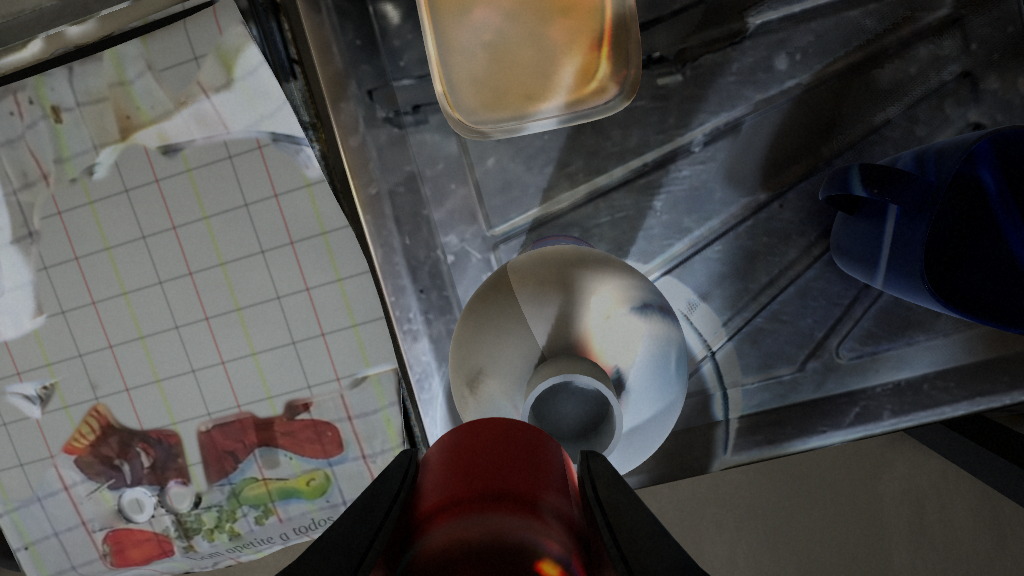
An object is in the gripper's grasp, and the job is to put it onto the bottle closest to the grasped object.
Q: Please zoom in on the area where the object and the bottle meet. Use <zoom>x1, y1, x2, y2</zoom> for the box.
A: <zoom>370, 176, 770, 576</zoom>
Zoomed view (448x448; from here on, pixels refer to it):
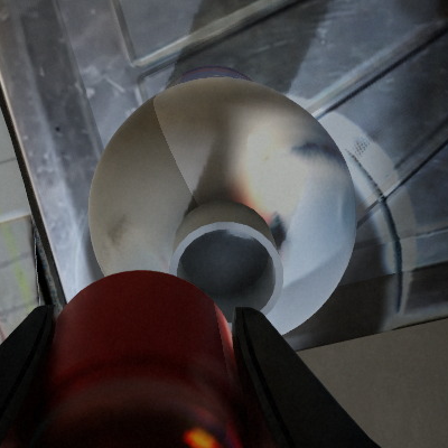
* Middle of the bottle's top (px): [225, 276]
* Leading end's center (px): [141, 349]
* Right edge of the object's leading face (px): [232, 352]
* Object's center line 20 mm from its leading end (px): [139, 443]
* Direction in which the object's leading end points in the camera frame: [-0.01, -0.22, 0.97]
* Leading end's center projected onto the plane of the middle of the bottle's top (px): [155, 281]
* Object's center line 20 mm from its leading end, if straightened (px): [125, 430]
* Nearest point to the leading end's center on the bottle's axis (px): [231, 344]
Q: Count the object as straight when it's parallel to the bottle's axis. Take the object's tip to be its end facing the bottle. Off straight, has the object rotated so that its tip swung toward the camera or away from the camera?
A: Toward the camera
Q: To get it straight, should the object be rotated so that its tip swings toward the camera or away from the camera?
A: Away from the camera
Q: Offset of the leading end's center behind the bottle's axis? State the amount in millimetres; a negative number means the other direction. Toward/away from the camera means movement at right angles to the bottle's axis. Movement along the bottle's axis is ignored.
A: 2.0
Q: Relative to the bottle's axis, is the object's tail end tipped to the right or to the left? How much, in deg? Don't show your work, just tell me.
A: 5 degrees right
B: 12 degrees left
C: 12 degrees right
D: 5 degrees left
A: A
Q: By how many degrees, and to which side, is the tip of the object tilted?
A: 5° to the left
